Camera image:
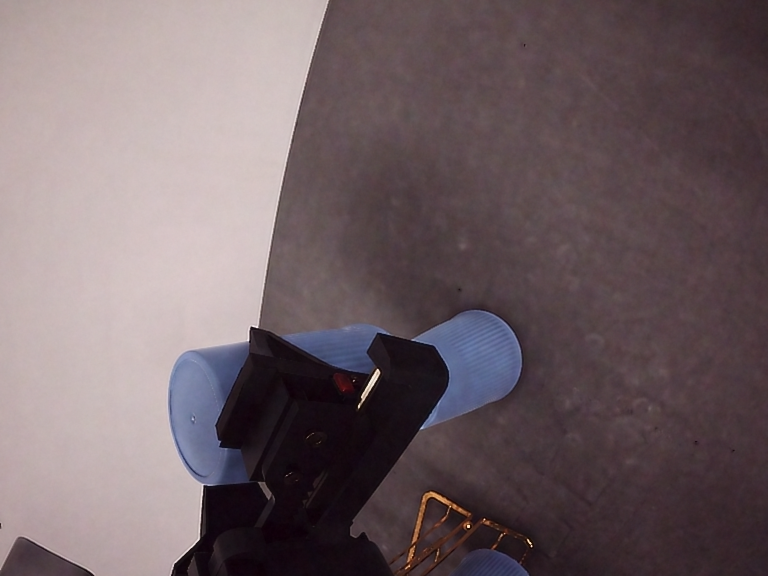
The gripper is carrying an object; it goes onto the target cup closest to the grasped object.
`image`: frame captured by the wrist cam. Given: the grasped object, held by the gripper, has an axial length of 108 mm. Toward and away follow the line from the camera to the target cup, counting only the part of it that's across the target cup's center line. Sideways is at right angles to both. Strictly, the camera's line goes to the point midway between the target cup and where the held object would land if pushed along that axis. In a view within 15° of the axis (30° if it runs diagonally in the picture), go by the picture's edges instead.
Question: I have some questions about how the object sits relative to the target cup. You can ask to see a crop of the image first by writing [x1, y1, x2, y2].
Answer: [110, 206, 480, 576]
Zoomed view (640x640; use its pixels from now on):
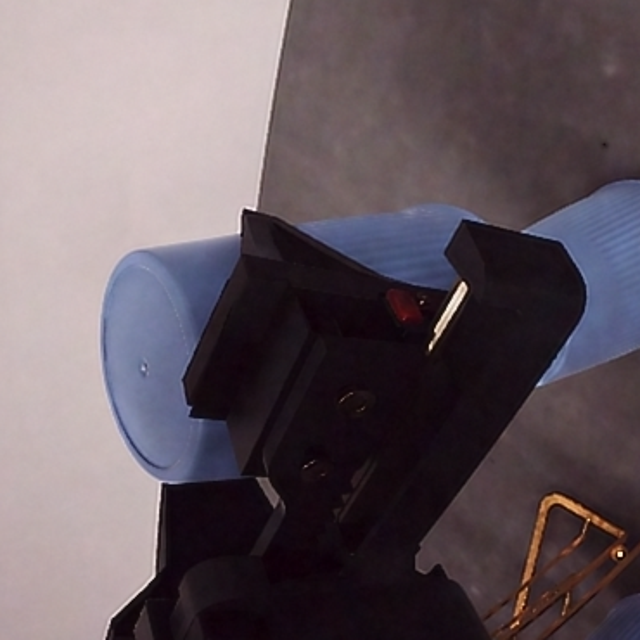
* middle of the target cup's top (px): (507, 321)
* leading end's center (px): (435, 326)
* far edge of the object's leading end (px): (357, 355)
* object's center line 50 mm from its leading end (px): (323, 344)
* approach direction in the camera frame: [0.65, -0.07, 0.76]
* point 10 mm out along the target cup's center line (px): (490, 328)
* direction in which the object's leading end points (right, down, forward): [0.60, 0.09, 0.79]
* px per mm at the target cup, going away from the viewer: 1.9
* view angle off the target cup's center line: 42 degrees
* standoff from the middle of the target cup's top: 38 mm
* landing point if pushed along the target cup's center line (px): (504, 299)
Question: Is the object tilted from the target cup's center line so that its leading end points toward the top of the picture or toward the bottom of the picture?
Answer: down
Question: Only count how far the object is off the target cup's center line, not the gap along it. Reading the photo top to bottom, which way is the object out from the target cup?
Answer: Toward the top
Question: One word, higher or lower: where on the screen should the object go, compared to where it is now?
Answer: lower
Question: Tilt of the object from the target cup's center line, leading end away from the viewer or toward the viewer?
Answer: away
